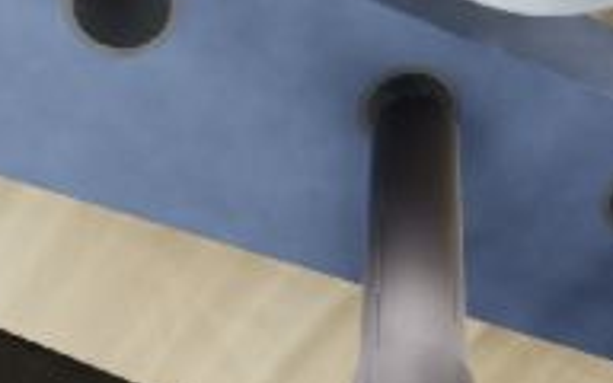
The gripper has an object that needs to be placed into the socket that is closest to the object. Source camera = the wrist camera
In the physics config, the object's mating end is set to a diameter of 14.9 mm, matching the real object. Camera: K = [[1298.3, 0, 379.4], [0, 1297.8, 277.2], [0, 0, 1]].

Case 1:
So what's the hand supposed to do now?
Swing the object's back end 9° to the right and 3° away from the viewer, pivoting on its leading end. Then push it straight in.
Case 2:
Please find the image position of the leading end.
[414, 129]
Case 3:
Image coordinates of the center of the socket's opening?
[409, 111]
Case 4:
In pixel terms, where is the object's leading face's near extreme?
[403, 92]
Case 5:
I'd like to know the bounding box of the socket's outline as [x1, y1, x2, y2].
[365, 72, 453, 148]
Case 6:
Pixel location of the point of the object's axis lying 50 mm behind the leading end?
[413, 319]
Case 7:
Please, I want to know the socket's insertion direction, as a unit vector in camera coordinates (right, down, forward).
[-0.15, -0.63, 0.76]
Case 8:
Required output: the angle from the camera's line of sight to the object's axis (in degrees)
33°
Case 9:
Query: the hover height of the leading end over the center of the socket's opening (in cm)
0.5 cm
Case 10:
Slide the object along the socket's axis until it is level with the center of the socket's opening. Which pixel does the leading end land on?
[409, 112]
